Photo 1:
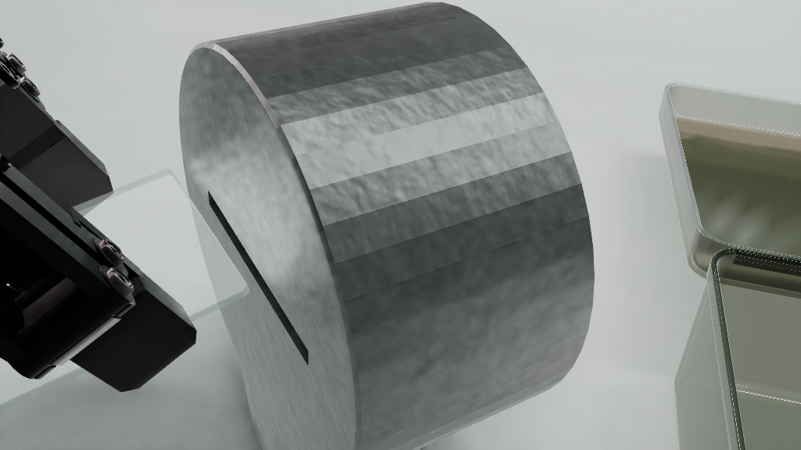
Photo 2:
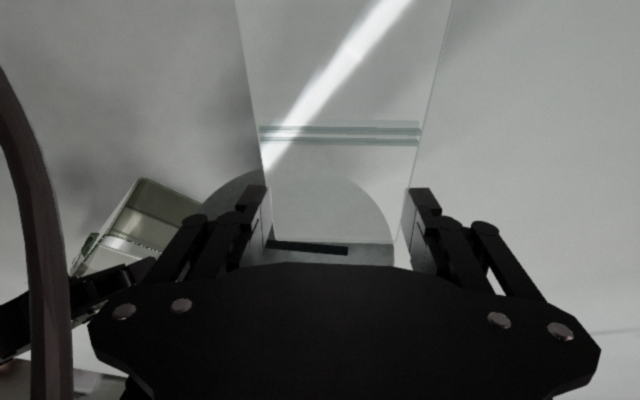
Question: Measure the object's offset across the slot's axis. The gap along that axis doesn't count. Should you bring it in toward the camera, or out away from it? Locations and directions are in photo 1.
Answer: In toward the camera
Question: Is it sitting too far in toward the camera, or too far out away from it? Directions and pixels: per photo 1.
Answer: Too far out away from it
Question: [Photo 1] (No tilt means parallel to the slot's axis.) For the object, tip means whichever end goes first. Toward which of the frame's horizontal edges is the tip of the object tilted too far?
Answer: Toward the top edge
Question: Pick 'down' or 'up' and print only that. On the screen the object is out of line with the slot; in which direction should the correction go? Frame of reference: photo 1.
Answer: down
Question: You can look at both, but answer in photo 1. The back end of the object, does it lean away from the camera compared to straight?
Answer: Yes
